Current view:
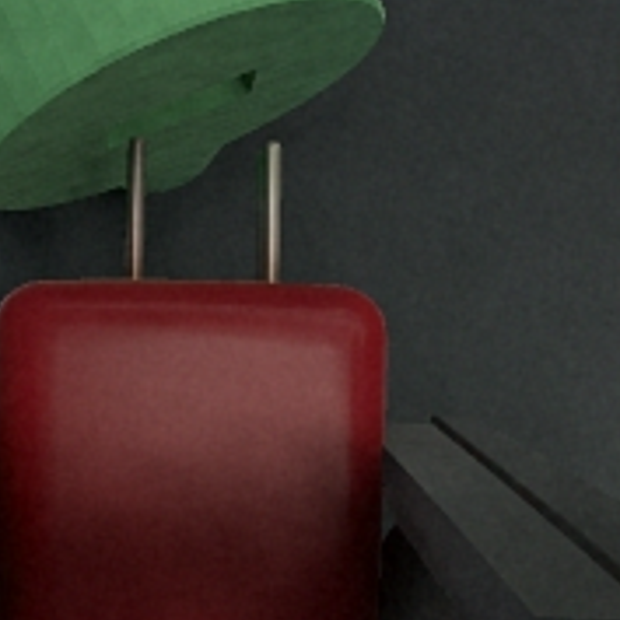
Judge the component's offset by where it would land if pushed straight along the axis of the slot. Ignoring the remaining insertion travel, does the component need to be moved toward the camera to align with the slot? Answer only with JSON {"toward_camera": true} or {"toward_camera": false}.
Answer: {"toward_camera": false}
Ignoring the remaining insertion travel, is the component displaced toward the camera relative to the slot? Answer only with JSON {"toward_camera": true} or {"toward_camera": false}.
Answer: {"toward_camera": true}
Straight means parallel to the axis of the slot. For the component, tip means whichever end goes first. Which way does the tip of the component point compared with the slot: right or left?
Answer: Right
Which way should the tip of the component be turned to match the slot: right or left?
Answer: Left
